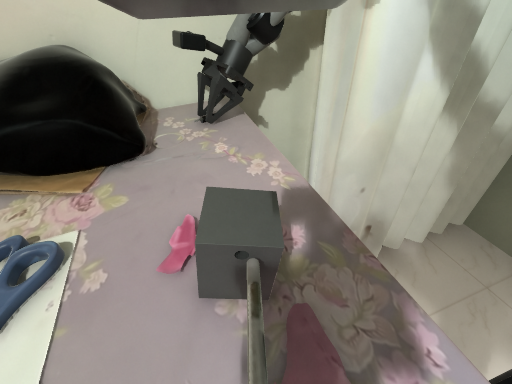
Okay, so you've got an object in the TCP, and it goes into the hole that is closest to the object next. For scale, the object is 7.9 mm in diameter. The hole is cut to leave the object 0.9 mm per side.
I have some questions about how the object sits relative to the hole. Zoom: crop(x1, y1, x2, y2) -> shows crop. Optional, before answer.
crop(200, 210, 300, 310)
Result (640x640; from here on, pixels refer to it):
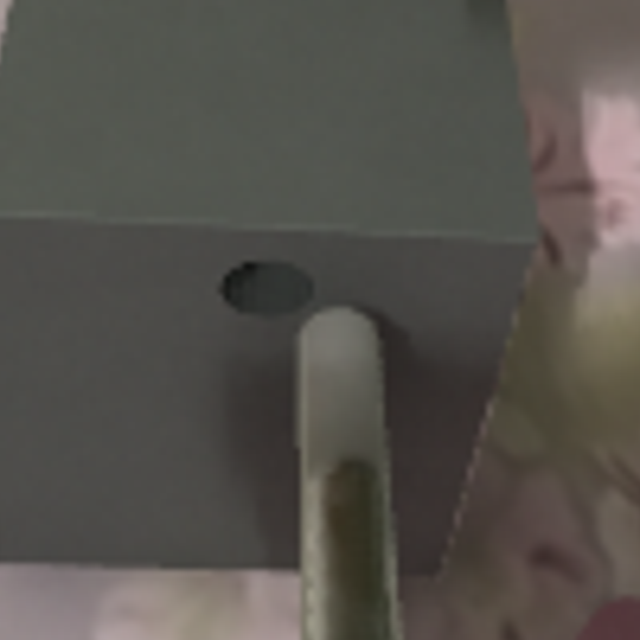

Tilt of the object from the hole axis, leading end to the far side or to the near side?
far side
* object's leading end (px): [338, 338]
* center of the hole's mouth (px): [267, 289]
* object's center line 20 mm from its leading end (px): [344, 494]
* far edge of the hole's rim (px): [267, 317]
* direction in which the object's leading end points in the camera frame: [-0.04, -0.43, 0.90]
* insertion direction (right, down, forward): [-0.03, -0.63, 0.77]
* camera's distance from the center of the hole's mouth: 16.7 cm
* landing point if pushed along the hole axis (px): [337, 290]
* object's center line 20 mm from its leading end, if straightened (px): [342, 527]
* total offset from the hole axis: 7.3 mm
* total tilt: 14 deg
